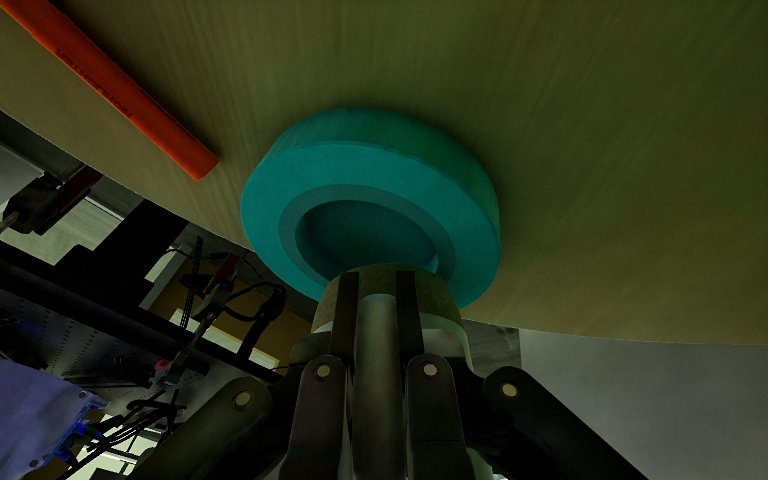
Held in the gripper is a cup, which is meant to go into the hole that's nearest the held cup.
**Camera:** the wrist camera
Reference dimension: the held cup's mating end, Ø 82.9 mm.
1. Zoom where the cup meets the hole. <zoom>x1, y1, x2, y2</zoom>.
<zoom>180, 50, 610, 480</zoom>
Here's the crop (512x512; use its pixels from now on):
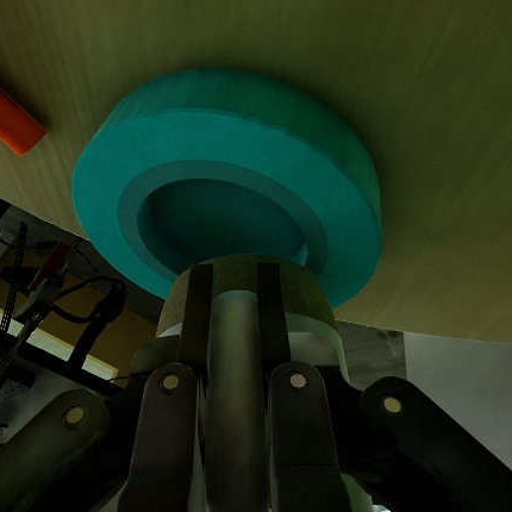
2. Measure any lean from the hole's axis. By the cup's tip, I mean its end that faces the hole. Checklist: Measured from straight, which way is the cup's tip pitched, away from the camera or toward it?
The tip is pitched 2° toward the camera.
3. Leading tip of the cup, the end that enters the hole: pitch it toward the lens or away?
Away
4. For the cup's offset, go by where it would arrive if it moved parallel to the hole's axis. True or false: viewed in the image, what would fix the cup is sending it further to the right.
False
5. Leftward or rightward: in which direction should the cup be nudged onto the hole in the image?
Leftward
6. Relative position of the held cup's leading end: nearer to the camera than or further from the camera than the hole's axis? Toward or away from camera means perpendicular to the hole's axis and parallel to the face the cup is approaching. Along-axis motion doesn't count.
further
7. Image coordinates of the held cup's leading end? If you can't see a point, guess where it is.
(245, 292)
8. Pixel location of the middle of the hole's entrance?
(220, 244)
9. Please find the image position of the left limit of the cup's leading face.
(171, 288)
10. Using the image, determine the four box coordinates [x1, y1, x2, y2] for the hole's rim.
[137, 178, 306, 292]
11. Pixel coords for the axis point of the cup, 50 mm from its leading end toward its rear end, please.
(249, 393)
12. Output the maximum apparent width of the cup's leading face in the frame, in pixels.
147 px
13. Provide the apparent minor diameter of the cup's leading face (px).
70 px
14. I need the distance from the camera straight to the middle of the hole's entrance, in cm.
20.0 cm
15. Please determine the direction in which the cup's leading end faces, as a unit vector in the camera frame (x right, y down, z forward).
[-0.03, -0.80, 0.60]
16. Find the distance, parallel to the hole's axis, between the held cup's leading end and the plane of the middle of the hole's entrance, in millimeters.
9.8 mm
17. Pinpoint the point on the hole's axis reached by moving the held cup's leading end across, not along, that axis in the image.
(215, 259)
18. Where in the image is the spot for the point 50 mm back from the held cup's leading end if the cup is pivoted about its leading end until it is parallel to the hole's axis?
(223, 388)
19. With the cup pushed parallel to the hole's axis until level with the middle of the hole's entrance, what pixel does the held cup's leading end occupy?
(248, 276)
